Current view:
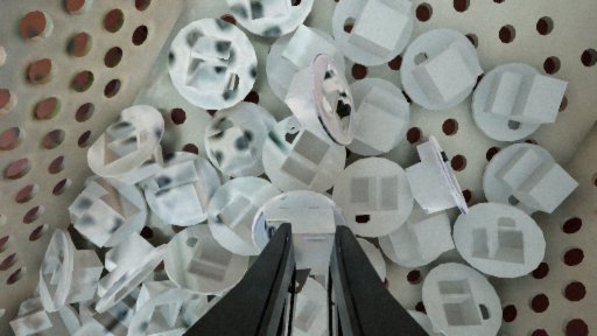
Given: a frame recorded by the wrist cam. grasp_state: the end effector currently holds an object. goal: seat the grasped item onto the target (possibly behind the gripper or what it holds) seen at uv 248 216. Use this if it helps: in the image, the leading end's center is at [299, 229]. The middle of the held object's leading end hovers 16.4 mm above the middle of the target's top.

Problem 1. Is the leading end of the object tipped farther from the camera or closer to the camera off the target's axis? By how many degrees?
16° closer
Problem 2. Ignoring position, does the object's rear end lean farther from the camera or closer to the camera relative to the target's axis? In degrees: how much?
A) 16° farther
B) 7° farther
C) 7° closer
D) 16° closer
A
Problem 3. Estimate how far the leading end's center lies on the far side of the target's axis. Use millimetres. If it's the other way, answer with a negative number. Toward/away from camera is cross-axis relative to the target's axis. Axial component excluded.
-4
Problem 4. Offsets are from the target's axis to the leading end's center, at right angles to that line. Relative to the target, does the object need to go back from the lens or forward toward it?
Back from the lens, 4 mm.
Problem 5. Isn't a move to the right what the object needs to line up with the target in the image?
No
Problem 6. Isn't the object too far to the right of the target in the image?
Yes
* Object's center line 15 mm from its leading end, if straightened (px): [301, 245]
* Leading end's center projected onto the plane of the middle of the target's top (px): [298, 215]
